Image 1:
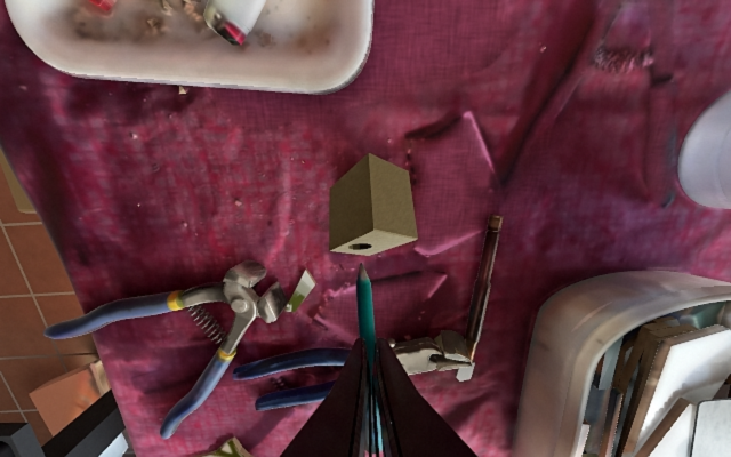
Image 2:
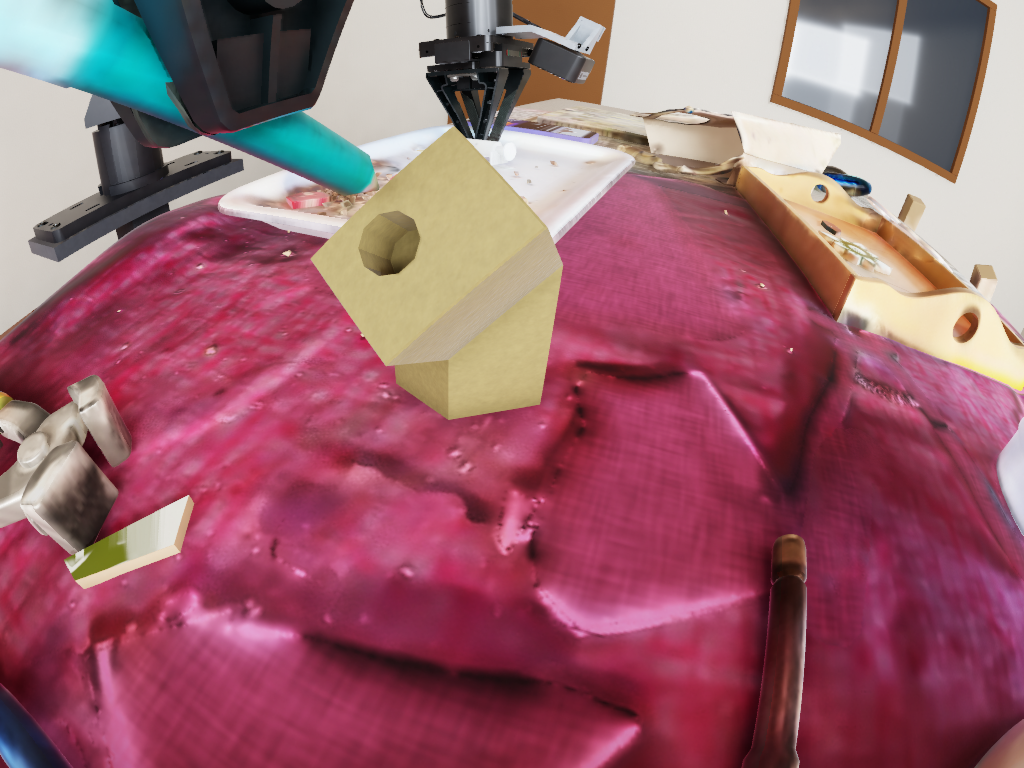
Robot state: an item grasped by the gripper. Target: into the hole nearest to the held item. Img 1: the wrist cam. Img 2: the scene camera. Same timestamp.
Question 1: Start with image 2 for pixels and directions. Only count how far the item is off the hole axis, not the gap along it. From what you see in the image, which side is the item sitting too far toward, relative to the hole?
The right
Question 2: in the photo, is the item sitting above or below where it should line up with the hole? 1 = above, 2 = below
1
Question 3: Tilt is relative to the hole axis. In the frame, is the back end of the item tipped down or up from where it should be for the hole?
down
